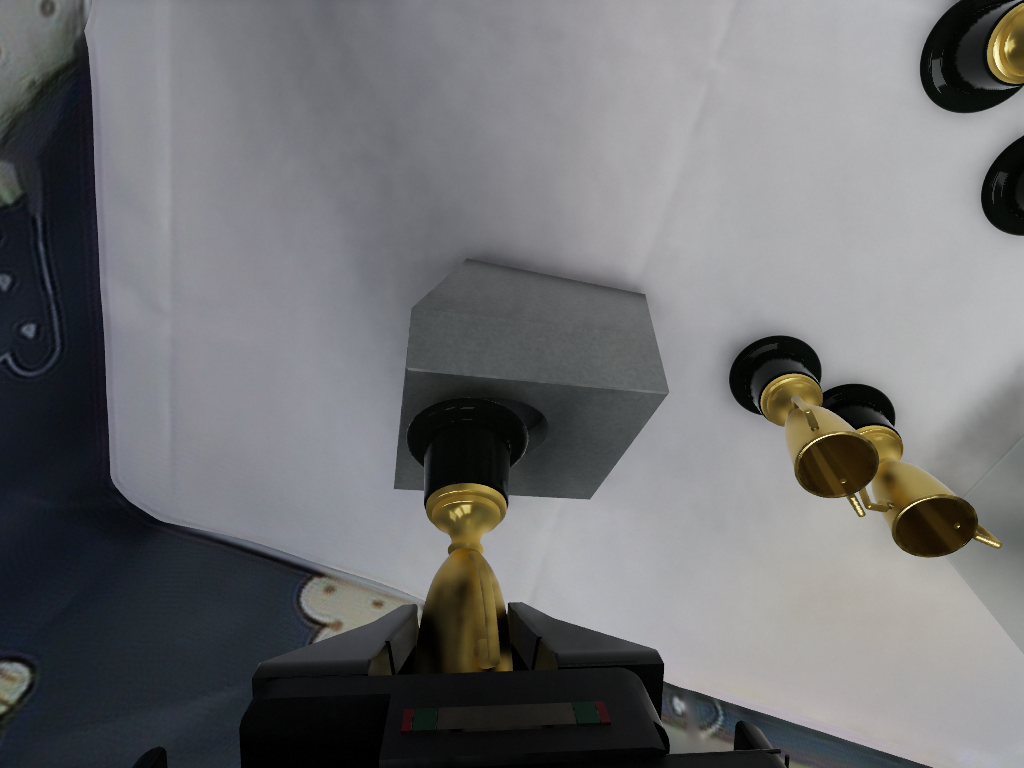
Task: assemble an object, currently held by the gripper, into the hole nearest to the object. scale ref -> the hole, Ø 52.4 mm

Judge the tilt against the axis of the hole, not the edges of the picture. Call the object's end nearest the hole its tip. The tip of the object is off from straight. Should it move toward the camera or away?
toward

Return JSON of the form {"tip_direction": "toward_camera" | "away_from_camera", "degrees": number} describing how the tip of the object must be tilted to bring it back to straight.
{"tip_direction": "toward_camera", "degrees": 9}

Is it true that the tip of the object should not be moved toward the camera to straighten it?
No

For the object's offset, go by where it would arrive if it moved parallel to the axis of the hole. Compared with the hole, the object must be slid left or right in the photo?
Right

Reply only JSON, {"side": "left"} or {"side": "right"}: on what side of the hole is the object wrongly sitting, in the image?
{"side": "left"}

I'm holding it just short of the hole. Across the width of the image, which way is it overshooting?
To the left.

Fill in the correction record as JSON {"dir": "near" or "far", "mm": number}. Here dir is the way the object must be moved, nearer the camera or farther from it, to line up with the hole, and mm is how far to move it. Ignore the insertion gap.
{"dir": "far", "mm": 14.2}

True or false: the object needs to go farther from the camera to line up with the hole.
True
